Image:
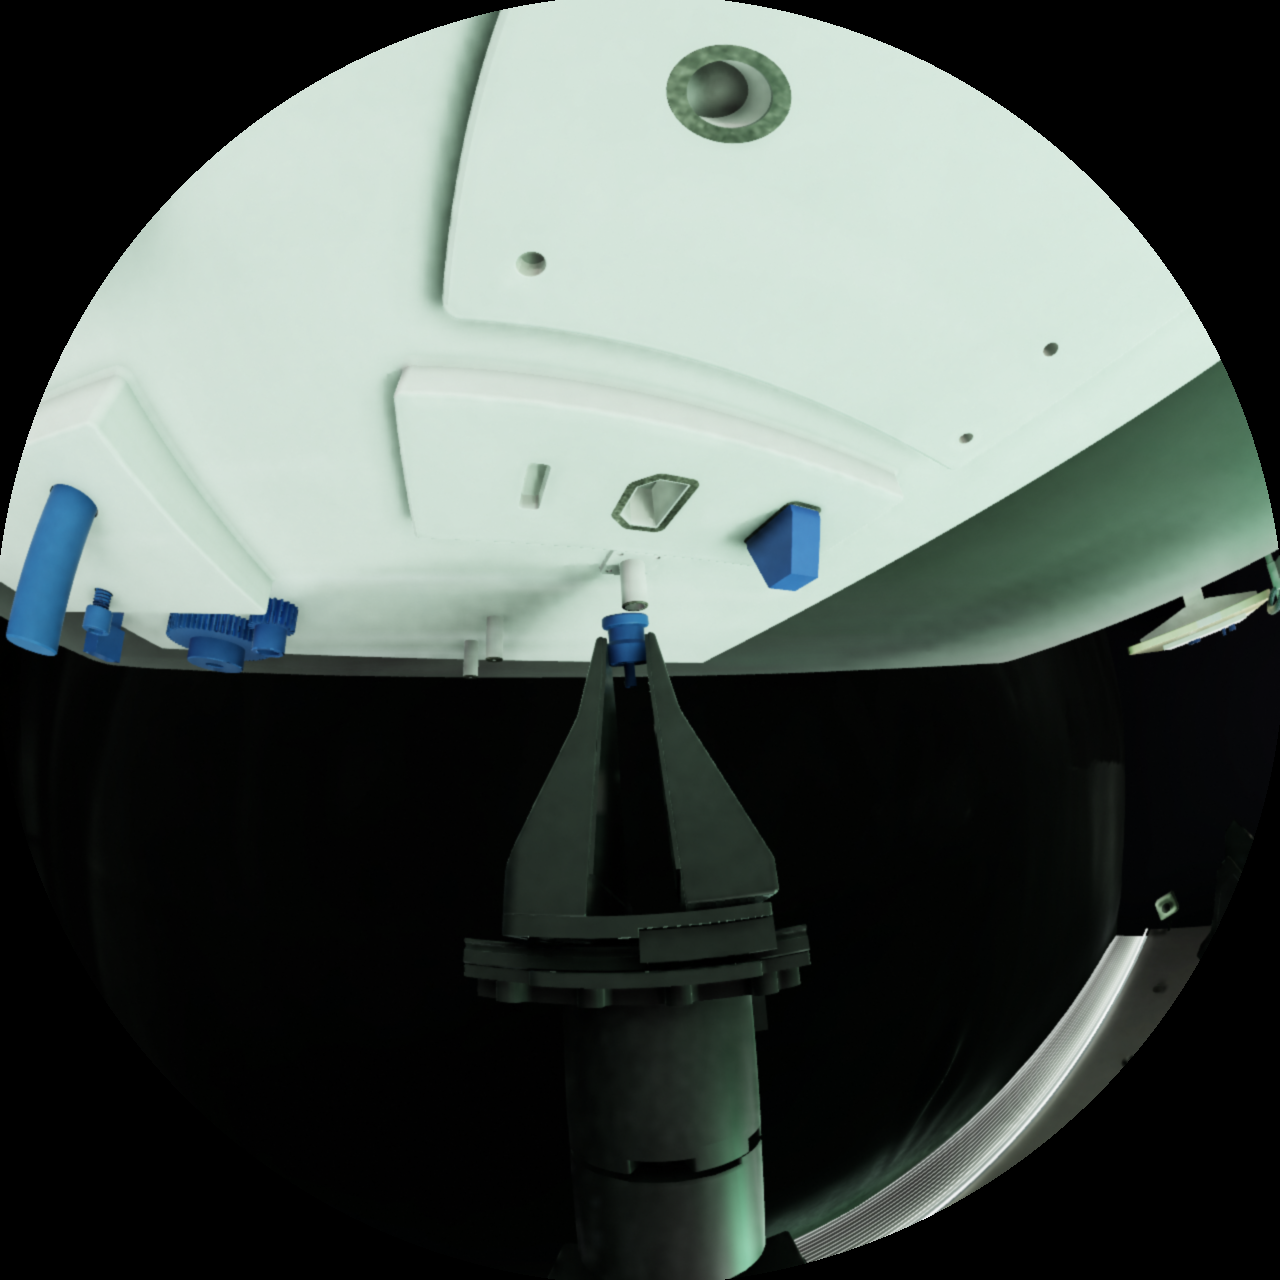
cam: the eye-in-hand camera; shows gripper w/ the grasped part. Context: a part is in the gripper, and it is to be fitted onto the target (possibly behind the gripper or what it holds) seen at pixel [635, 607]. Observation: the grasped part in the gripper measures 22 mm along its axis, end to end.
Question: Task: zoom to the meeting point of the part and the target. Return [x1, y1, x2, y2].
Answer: [550, 560, 690, 700]
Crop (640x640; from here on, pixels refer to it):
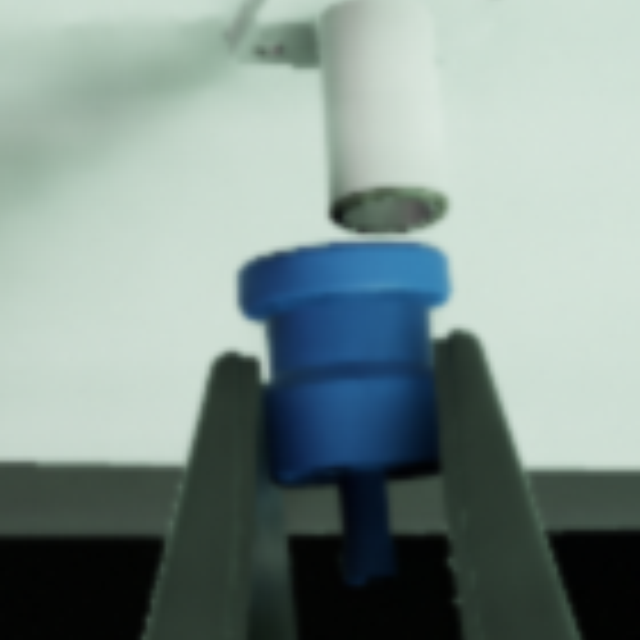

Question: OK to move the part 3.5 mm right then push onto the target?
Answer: No. Swing the part's back end 8 degrees to the near side, pivoting on its leading end. Then make that move, and guide it straight on.

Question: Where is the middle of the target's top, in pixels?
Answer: [390, 215]

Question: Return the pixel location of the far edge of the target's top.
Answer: [390, 236]

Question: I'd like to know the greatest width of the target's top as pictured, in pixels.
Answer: 122

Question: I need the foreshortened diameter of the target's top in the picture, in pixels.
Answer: 42

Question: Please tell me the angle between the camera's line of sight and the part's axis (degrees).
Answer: 79

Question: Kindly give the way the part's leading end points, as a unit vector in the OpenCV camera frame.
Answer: [-0.09, -0.99, 0.14]

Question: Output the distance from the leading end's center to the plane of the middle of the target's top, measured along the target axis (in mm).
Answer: 3.0

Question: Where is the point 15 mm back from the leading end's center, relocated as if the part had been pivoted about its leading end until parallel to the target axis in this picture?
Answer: [356, 473]

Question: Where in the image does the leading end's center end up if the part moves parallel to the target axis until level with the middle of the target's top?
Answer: [338, 218]
